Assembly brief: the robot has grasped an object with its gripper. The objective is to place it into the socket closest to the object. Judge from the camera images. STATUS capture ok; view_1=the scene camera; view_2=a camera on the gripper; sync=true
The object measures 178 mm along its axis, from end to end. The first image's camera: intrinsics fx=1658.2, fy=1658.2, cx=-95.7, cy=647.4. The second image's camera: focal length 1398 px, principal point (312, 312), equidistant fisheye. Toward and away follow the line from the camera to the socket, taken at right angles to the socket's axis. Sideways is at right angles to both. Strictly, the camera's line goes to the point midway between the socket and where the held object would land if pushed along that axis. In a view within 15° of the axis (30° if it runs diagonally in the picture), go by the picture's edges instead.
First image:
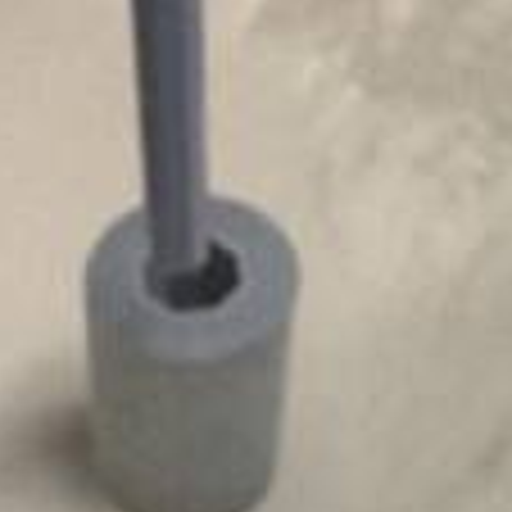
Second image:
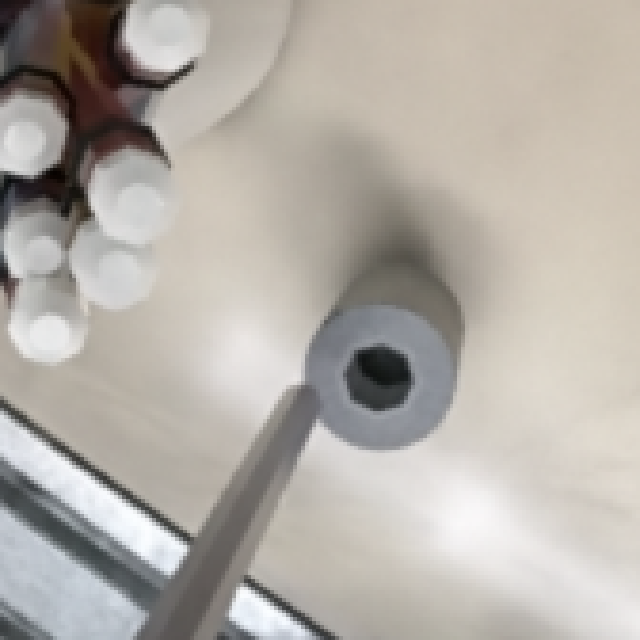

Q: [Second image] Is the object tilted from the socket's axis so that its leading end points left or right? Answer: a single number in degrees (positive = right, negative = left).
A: -1
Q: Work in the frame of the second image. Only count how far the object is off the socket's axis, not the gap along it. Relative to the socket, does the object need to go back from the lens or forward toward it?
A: Forward toward the lens, 5.1 mm.
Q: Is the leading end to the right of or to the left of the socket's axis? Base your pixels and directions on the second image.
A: Left
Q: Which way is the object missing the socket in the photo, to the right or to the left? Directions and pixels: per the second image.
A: It's missing it to the left.
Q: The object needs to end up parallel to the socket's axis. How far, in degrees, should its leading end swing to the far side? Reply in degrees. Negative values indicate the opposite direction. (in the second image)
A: -4
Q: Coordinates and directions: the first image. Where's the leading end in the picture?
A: (178, 258)
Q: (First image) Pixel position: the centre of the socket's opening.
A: (191, 273)
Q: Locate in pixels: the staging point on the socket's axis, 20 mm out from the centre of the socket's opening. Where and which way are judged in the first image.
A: (194, 158)
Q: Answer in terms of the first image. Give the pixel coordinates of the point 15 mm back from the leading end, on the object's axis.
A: (173, 158)
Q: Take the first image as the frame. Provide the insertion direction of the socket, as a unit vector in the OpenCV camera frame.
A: [0.13, 0.47, 0.87]
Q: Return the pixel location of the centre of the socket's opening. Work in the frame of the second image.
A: (378, 378)
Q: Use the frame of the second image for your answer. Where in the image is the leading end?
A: (301, 402)
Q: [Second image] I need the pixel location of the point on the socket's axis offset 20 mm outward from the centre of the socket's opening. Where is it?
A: (366, 409)
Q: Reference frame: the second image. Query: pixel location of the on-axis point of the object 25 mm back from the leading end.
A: (282, 439)
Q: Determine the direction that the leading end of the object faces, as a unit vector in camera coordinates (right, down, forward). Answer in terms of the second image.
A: [0.11, -0.15, 0.98]
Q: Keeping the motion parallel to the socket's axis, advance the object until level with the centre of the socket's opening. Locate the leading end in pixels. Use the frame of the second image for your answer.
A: (315, 378)
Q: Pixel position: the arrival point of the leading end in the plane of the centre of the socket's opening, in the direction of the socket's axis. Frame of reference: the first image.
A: (176, 344)
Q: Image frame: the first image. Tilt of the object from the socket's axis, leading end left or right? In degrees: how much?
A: Right, 3 degrees
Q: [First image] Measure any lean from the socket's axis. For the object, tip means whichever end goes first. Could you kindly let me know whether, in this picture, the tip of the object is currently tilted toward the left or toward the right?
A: The tip is tilted toward the right.
